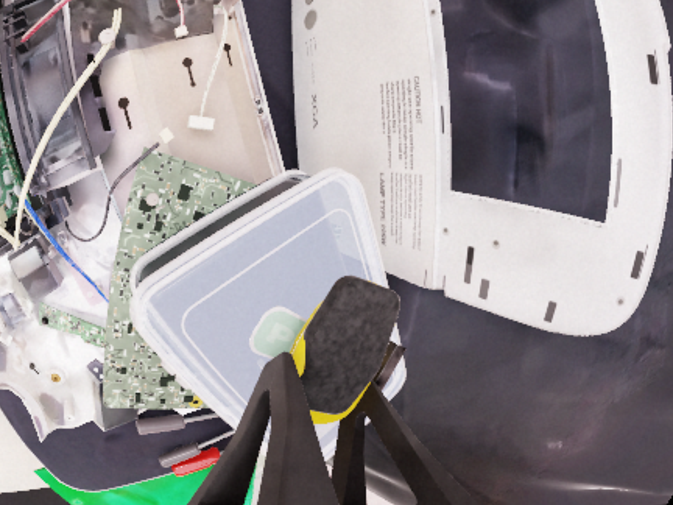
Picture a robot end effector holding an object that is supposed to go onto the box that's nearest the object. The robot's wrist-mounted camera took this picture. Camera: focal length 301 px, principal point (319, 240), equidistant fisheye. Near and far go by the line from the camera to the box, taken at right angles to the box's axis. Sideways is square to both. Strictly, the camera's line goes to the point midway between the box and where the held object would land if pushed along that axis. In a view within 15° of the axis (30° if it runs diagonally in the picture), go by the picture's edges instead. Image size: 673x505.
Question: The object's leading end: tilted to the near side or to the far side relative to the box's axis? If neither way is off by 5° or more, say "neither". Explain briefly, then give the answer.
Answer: Leading end at (323, 345)
20 mm back along its center line: (347, 365)
If it were straight, that would be at (356, 368)
The difference has a component of 7.0 px to the near side
At about 1.41 px/mm, that's 7.0 / 1.41 = 5.0 mm
Its tail end leans asin(5.0 / 20) = 14° that way, so its leading end points to the far side
So: Far side
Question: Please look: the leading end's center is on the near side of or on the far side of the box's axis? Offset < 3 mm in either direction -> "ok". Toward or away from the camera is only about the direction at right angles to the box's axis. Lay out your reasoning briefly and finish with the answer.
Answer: Leading end at (323, 345), box at (326, 370)
Gap along the axis ≈ 7.6 mm
Pushed straight on, it lands at (313, 337)
Its miss has a component of 30.6 px to the near side
Scale that way ≈ 1.33 px/mm
Offset = 30.6 / 1.33 = 23.0 mm
So: Near side
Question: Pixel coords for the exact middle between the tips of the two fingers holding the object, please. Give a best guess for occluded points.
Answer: (321, 372)
